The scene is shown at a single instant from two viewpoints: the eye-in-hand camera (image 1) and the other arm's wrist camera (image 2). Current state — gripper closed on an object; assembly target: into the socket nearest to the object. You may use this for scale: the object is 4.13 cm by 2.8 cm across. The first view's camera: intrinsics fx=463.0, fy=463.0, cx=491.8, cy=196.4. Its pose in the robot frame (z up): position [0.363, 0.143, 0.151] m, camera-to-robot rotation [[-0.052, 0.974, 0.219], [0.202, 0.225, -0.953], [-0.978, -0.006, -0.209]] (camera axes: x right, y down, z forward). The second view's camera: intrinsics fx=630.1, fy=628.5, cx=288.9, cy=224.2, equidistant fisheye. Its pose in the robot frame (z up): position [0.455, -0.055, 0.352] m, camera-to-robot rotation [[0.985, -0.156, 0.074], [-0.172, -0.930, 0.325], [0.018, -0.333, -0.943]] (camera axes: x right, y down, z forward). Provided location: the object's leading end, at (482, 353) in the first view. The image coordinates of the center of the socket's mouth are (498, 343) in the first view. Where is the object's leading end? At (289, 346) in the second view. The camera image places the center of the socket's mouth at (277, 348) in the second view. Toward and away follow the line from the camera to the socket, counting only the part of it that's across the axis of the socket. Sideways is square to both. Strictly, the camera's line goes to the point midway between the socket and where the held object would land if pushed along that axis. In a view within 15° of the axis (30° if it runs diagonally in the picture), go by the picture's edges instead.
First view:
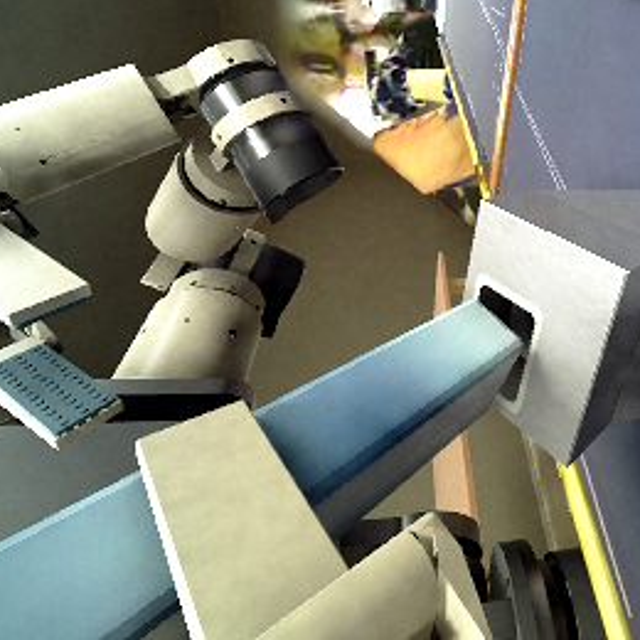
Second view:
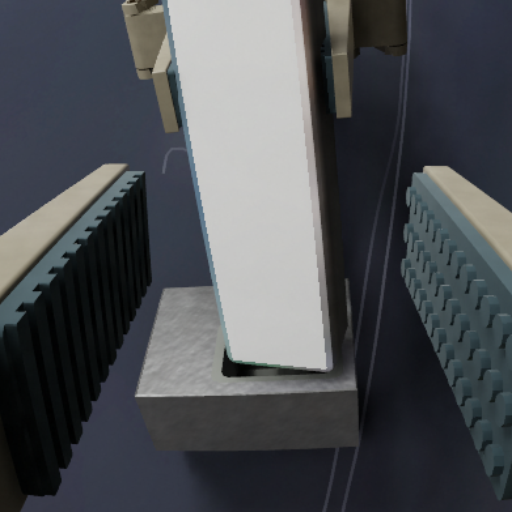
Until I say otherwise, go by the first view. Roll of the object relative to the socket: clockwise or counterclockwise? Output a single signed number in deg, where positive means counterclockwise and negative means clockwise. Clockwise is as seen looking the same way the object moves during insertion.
-13.0
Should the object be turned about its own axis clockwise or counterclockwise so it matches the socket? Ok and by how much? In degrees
13.0 degrees counterclockwise
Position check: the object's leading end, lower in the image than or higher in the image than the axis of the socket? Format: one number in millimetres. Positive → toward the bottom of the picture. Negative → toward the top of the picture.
0
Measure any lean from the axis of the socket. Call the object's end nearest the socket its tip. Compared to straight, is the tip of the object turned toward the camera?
No
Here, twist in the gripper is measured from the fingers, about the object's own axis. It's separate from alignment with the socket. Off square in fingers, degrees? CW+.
+12.4°
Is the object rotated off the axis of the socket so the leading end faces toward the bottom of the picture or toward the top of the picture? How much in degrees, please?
3.4 degrees up
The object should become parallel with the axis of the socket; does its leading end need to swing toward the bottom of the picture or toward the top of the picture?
Down
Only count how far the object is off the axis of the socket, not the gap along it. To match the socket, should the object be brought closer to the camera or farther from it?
Closer
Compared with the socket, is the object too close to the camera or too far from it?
Too far
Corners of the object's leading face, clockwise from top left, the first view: (476, 296), (527, 341), (489, 408), (444, 363)
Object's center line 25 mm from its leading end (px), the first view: (440, 382)
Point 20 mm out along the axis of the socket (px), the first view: (463, 363)
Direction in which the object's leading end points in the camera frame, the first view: [0.59, -0.15, 0.79]
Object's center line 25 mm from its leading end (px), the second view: (282, 293)
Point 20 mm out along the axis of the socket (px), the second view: (272, 310)
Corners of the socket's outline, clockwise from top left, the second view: (227, 325), (330, 320), (332, 372), (220, 377)
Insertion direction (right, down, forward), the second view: [0.09, 0.83, 0.55]
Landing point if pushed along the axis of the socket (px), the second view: (290, 354)
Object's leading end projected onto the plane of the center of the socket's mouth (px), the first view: (489, 349)
